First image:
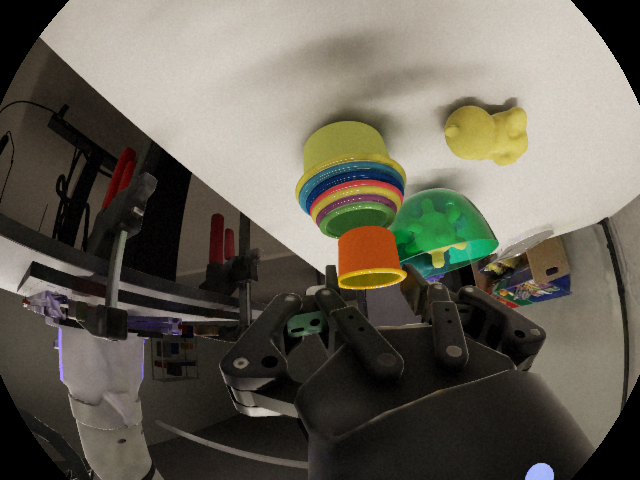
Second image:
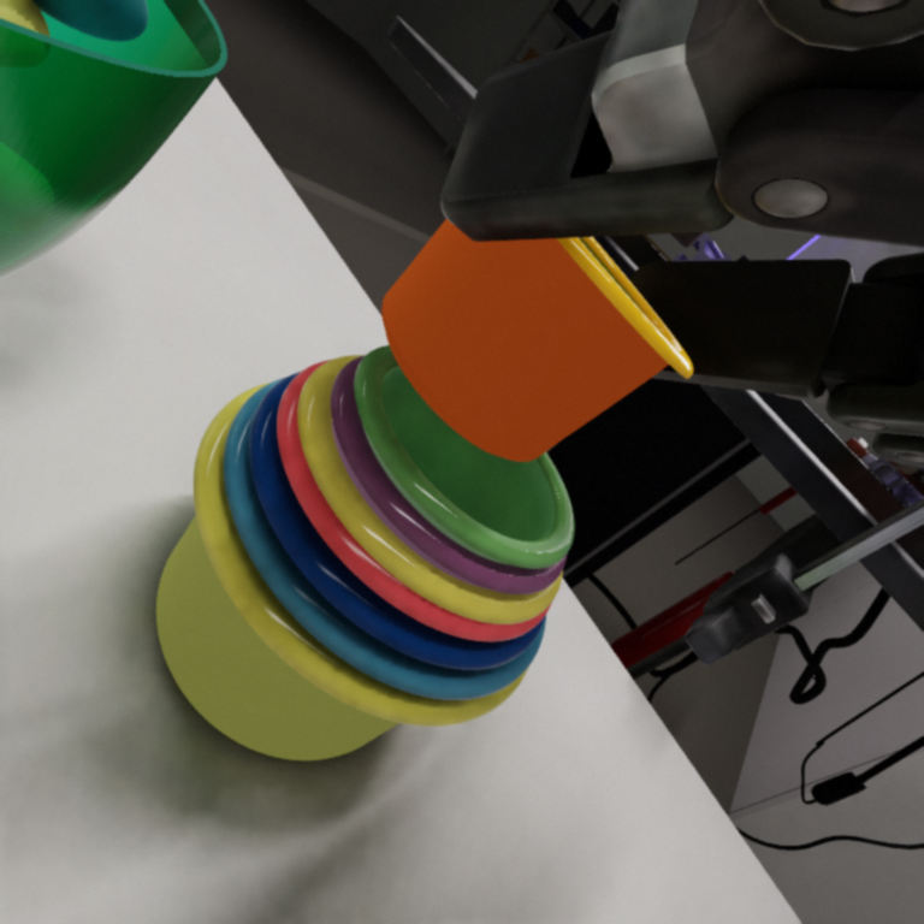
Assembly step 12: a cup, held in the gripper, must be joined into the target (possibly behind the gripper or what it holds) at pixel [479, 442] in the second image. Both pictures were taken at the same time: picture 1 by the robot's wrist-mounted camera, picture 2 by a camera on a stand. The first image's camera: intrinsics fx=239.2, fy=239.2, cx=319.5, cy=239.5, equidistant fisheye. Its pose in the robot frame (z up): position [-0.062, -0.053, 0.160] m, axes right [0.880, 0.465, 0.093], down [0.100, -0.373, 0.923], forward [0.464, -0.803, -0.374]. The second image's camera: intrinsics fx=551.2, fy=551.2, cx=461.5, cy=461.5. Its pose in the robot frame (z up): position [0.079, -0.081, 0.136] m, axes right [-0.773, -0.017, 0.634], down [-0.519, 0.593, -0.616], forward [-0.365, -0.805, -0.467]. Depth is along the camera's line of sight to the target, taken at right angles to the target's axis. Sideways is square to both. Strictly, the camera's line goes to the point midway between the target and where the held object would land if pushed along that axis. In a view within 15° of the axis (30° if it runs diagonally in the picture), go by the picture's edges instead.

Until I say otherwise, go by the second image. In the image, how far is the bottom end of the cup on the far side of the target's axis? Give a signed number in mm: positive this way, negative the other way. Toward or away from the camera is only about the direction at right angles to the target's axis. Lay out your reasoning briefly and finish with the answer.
The second image: leading end at (459, 381), target at (479, 442)
The first image: leading end at (365, 237), target at (358, 225)
Let g be the gap along the axis, d the offset away from the second image's camera, and s the offset to the right in the second image
s ≈ -11.1 mm
In the second image it looks 5.4 mm out along the axis: 0.91 g + 0.42 d + 0.02 s = 5.4
In the first image it looks 4.4 mm across the axis (right is positive): -0.88 d - 0.48 s = 4.4
Solving: g = 5.7 mm, d = 1.1 mm
=> 1.1

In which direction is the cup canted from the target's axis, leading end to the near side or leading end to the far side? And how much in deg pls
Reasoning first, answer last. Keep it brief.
Leading end at (459, 381)
30 mm back along its center line: (580, 268)
If it were straight, that would be at (571, 259)
The difference has a component of 0.7 px to the far side
At about 0.71 px/mm, that's 0.7 / 0.71 = 1.0 mm
Its rear end leans asin(1.0 / 30) = 2° that way, so its leading end points to the near side
=> 2 degrees to the near side

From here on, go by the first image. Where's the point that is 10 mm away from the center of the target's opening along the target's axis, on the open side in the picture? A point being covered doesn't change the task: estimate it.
(360, 238)

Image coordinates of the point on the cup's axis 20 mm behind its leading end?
(368, 262)

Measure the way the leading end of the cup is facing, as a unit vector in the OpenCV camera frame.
[-0.02, -0.91, 0.40]

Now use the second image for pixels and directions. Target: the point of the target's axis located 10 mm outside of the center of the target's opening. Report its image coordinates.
(513, 408)

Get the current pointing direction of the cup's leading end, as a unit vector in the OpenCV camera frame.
[-0.69, 0.58, 0.43]

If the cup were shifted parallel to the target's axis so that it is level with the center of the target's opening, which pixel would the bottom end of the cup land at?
(440, 401)

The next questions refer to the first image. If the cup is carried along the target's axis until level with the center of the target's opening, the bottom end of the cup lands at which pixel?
(364, 229)

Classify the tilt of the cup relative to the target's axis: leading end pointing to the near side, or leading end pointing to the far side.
Far side

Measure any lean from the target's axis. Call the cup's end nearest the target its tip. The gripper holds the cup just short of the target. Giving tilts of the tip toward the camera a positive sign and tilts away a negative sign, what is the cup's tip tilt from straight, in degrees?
-3°
